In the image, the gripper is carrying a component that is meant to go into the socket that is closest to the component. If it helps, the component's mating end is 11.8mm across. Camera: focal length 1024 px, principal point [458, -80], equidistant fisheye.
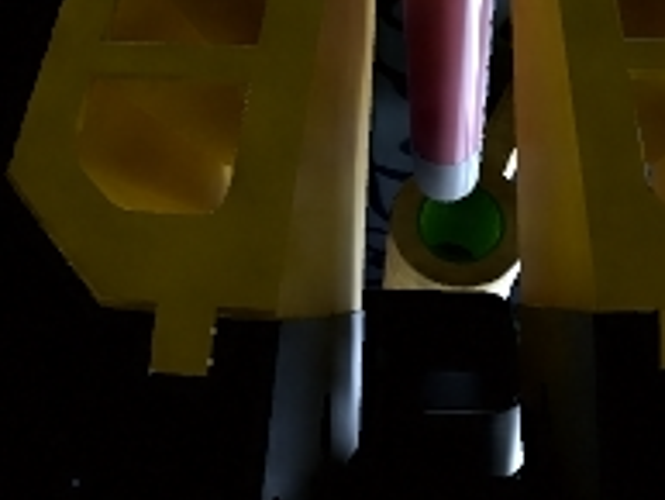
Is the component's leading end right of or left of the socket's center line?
left

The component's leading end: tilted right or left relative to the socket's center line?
right

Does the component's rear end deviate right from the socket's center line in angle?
no

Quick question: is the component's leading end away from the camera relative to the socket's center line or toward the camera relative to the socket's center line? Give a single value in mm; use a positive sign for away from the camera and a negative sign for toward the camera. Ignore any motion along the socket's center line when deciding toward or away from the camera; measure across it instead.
-1.0
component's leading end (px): [445, 174]
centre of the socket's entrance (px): [460, 222]
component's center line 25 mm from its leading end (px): [446, 107]
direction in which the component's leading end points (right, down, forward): [-0.01, 0.62, 0.78]
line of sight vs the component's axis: 24 degrees
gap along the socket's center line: 22.1 mm
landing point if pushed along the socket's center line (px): [436, 221]
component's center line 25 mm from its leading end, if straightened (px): [458, 106]
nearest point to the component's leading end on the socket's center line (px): [472, 174]
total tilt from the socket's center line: 4 degrees
